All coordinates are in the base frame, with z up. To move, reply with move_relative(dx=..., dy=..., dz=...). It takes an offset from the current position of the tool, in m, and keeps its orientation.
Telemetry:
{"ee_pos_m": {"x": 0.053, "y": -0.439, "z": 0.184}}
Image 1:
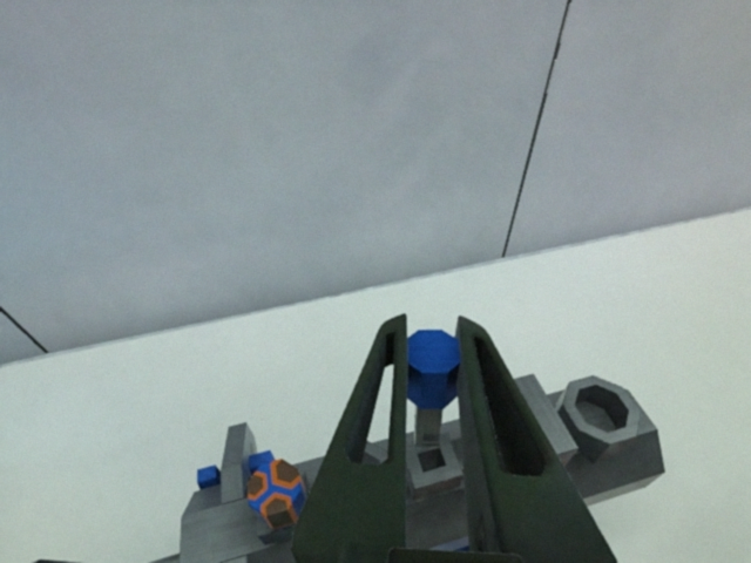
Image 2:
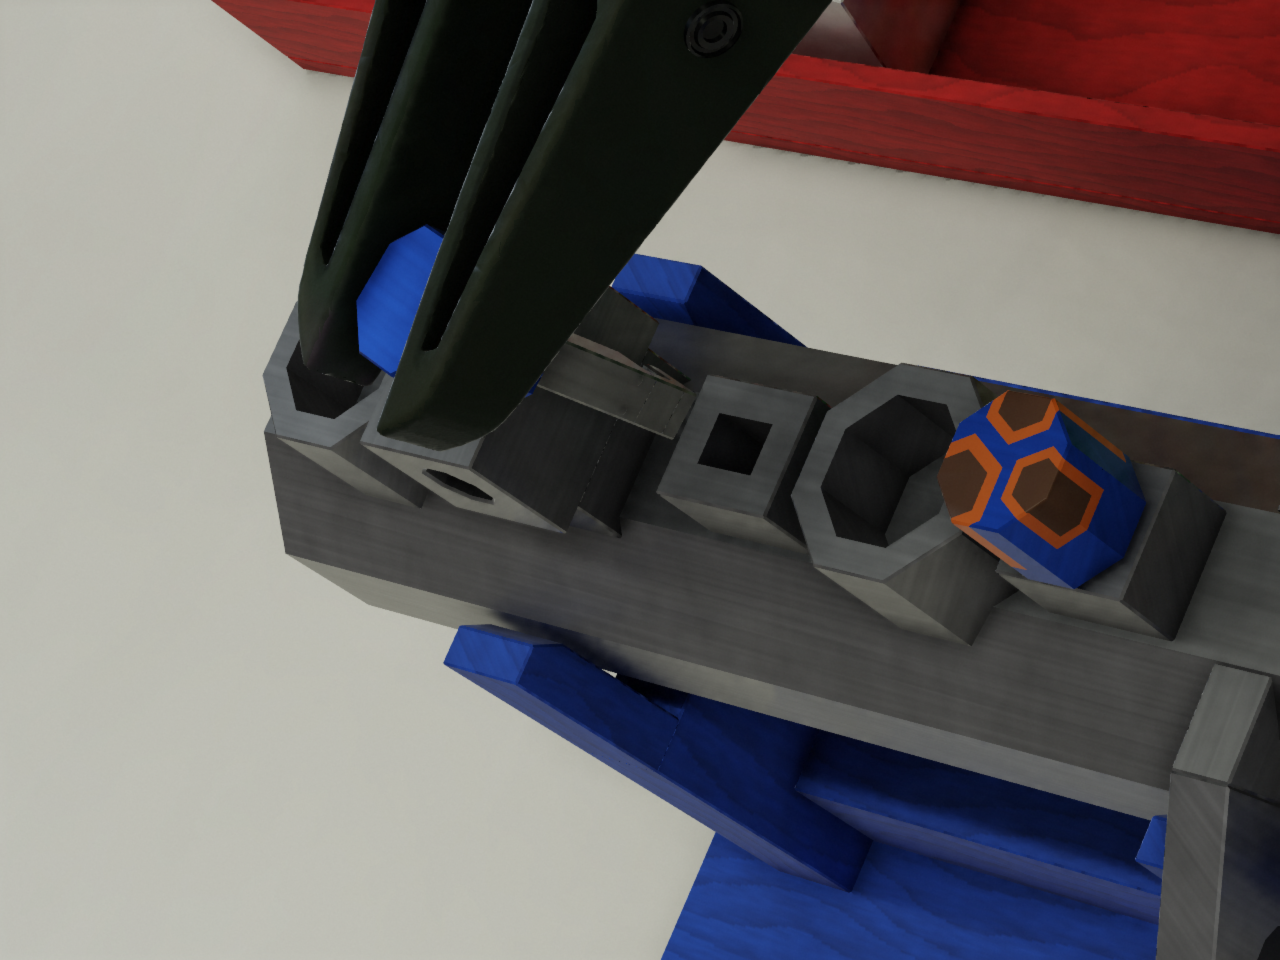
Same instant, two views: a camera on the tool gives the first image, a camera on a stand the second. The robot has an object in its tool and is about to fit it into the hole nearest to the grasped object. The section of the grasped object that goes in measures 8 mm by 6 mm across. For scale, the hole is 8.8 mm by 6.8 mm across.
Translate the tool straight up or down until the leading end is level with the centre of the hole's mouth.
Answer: move_relative(dx=0.000, dy=0.000, dz=-0.015)
